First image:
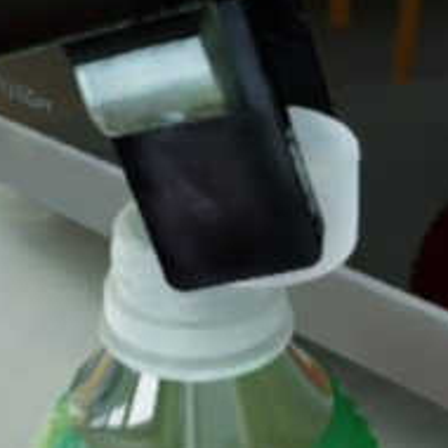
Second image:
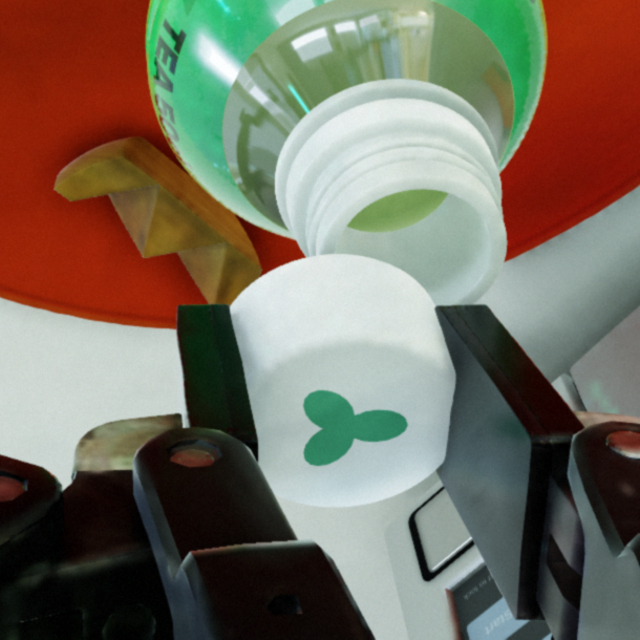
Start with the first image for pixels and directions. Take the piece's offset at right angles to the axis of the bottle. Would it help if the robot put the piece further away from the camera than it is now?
Yes
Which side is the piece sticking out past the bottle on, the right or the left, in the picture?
right
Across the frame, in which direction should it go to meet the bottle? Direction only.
left
